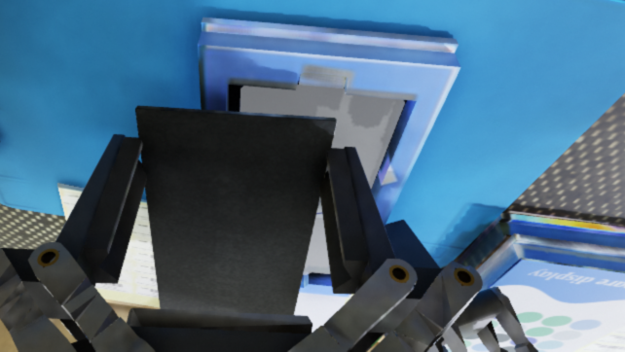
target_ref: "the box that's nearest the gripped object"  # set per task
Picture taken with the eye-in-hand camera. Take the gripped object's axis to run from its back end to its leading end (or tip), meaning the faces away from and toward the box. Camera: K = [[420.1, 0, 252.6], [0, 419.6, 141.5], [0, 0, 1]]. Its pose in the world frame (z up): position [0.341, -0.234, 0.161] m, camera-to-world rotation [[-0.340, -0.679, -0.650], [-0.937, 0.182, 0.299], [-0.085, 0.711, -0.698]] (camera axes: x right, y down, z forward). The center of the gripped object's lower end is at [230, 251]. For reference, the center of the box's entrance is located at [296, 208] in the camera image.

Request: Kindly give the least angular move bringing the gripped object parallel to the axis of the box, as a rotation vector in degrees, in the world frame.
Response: [-7, -7, 0]

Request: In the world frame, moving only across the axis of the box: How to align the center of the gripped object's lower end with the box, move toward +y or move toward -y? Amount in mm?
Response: 31.4 mm -y

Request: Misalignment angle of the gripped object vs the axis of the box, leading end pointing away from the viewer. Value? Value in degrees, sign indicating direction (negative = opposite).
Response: 9

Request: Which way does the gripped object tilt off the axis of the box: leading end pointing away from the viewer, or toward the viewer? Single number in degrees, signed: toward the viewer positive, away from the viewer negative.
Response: -9

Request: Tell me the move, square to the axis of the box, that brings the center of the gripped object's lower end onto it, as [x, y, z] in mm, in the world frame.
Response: [-13.4, -31.4, 0.0]

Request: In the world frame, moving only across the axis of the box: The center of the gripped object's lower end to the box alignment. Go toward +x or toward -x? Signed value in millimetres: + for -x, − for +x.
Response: 13.4

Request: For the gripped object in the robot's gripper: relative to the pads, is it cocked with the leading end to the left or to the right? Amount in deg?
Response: Hard to tell from this view: somewhere between 9° left and 52° right. A closer look or another angle would help.

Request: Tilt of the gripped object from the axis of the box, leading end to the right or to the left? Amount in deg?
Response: 4° left

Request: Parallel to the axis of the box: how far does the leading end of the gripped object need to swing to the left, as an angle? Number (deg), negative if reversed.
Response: -4

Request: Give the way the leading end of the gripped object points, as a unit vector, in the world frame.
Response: [-0.12, 0.11, -0.99]

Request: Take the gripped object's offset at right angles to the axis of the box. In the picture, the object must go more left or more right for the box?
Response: More right

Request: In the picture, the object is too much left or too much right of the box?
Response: Too much left

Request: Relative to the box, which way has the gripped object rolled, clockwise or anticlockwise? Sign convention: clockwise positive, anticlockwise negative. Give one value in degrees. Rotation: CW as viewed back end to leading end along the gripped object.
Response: 1
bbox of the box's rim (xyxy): [225, 75, 410, 285]
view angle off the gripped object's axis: 52°
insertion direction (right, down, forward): [0.08, -0.71, 0.70]
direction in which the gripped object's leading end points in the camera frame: [0.02, -0.60, 0.80]
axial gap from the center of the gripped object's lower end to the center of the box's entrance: 31.3 mm
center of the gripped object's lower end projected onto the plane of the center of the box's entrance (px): [236, 202]
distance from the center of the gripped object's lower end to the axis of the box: 34.1 mm
